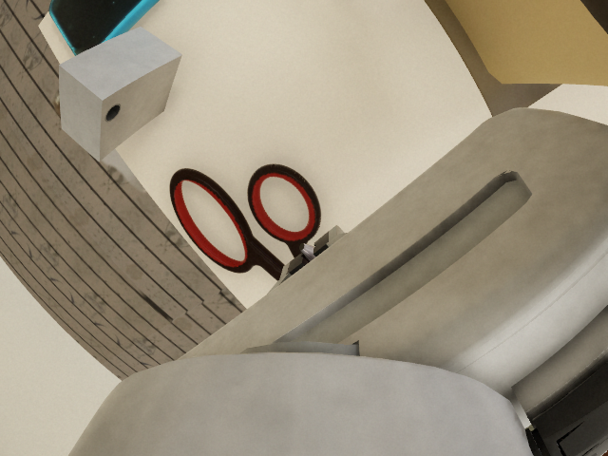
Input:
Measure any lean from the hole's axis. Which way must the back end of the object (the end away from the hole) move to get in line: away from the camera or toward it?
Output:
Toward it
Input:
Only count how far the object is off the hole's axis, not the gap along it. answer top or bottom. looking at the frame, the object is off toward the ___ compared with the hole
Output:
top
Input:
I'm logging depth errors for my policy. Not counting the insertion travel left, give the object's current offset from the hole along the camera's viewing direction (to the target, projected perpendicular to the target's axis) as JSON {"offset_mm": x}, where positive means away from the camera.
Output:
{"offset_mm": -2.8}
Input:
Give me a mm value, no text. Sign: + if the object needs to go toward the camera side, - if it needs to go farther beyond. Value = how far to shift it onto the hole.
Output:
-2.8
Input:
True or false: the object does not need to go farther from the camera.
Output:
False
